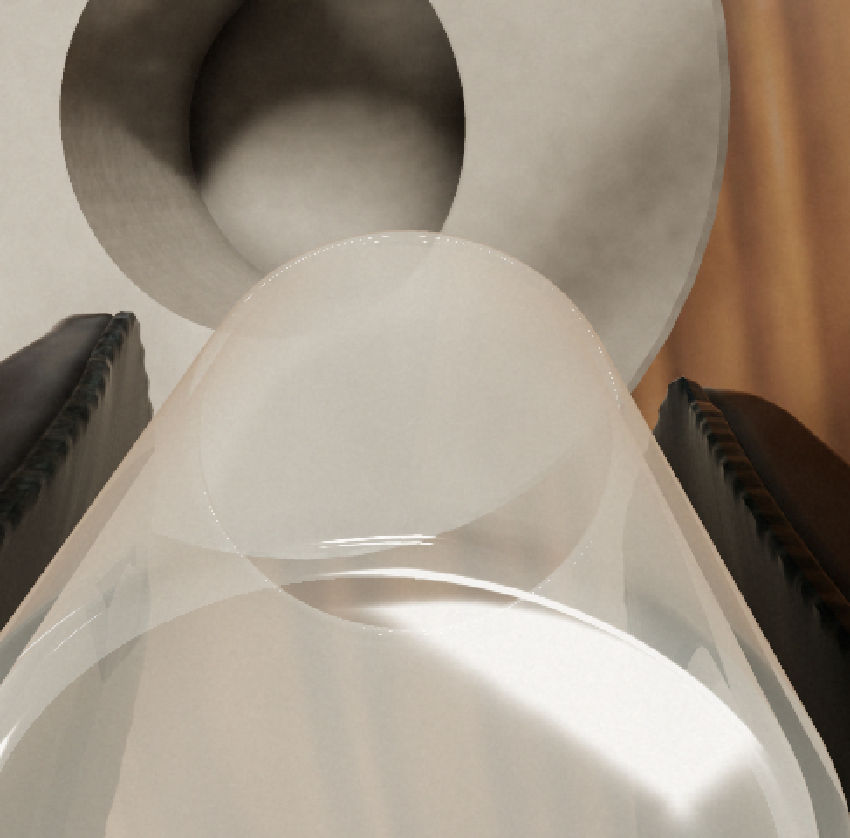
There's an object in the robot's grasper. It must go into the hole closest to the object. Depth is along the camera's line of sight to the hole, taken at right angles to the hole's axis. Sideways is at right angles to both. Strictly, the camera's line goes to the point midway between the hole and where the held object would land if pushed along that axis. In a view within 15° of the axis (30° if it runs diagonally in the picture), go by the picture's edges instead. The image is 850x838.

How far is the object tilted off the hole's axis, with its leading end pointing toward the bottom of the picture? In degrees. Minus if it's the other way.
-10
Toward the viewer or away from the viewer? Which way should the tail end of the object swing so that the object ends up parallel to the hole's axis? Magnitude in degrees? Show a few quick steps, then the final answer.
Leading end at (406, 448)
30 mm back along its center line: (392, 723)
If it were straight, that would be at (267, 642)
The difference has a component of 73.3 px toward the viewer
At about 22.84 px/mm, that's 73.3 / 22.84 = 3.2 mm
Its tail end leans asin(3.2 / 30) = 6° that way, so its leading end points away from the viewer
So: away, 6°
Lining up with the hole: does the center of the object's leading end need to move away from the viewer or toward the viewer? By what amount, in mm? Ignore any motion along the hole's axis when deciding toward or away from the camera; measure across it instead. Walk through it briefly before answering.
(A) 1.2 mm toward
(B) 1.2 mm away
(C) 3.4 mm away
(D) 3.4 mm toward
Leading end at (406, 448), hole at (256, 129)
Gap along the axis ≈ 8.6 mm
Pushed straight in, it lands at (427, 418)
Its miss has a component of 43.5 px toward the viewer
Scale that way ≈ 12.95 px/mm
Offset = 43.5 / 12.95 = 3.4 mm
So: C
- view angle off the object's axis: 22°
